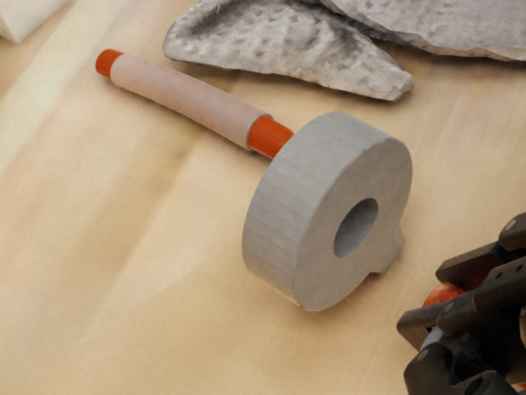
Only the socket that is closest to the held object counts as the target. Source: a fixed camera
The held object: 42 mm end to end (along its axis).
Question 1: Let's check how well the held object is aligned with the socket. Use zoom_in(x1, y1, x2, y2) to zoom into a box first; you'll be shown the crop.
zoom_in(276, 140, 526, 390)
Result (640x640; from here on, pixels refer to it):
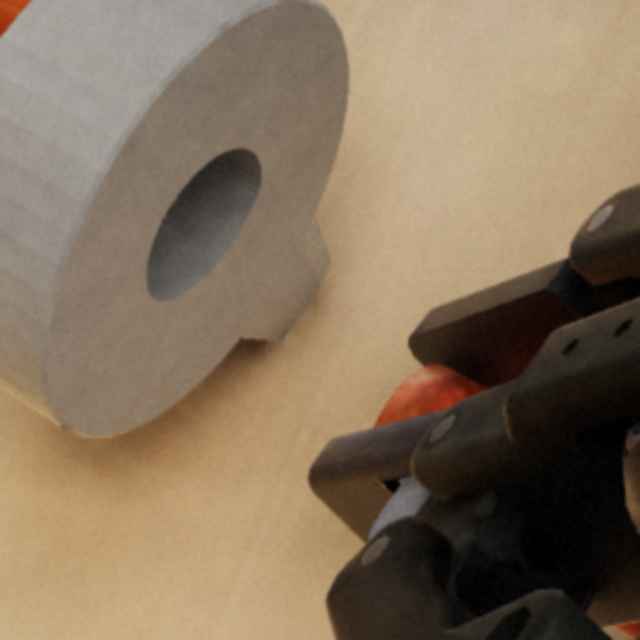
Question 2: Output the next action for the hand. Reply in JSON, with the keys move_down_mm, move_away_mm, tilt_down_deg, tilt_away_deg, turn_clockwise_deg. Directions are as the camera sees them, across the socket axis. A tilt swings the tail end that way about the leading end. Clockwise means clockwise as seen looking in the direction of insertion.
{"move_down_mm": -9.5, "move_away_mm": -10.4, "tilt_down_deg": 3, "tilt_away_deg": 5, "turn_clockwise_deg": 0}
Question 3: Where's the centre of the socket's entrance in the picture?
(205, 223)
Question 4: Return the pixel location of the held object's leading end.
(405, 426)
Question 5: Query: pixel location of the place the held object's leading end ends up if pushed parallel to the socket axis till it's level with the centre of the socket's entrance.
(196, 302)
